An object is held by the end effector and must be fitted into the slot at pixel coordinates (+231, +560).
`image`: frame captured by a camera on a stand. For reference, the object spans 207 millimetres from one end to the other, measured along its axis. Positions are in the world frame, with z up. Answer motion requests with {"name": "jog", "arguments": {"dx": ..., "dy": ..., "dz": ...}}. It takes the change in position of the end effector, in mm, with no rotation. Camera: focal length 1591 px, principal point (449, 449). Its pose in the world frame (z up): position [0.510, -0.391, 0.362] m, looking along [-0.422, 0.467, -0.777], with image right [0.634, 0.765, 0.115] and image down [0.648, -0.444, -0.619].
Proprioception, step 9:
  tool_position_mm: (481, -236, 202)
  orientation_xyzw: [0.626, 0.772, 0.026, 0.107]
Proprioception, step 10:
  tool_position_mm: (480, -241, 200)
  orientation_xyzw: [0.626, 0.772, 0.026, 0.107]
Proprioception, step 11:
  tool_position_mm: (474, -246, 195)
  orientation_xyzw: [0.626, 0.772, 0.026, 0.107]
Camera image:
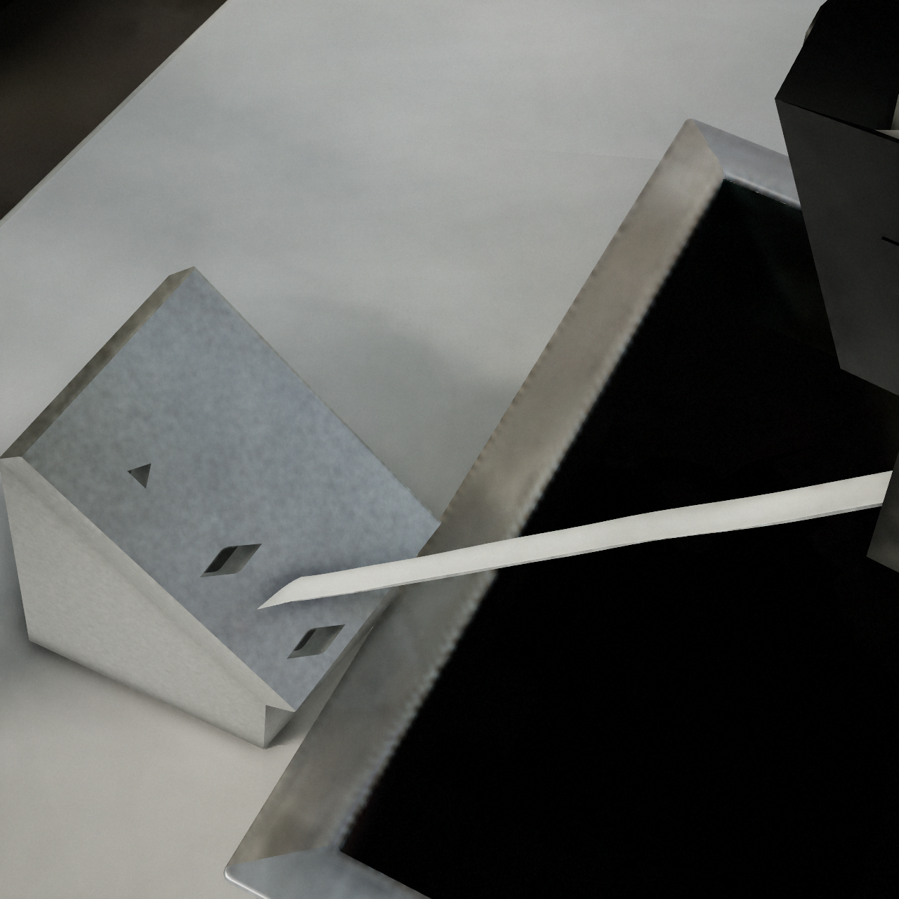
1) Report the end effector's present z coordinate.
195 mm
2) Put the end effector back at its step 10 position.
{"name": "jog", "arguments": {"dx": 6, "dy": 5, "dz": 5}}
